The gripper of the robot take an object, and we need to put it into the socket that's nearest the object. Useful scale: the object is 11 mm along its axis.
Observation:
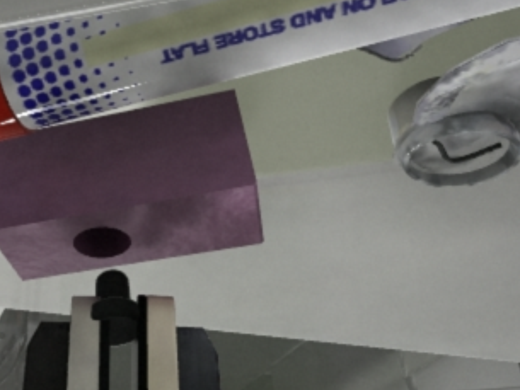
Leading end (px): (111, 278)
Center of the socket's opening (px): (101, 243)
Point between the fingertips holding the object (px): (119, 315)
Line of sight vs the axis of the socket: 59 degrees
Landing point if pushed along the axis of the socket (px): (110, 242)
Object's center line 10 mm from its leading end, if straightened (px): (114, 330)
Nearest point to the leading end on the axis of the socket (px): (103, 278)

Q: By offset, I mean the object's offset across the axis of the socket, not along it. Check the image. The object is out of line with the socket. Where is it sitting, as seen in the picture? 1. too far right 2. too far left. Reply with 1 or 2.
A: 1

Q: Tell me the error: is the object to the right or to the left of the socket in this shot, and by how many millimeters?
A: To the right, 1.5 millimeters

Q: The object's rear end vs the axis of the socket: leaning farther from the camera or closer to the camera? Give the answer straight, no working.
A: Closer

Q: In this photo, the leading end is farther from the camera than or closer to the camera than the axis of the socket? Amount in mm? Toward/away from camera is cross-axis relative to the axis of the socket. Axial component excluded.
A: 0.0 mm
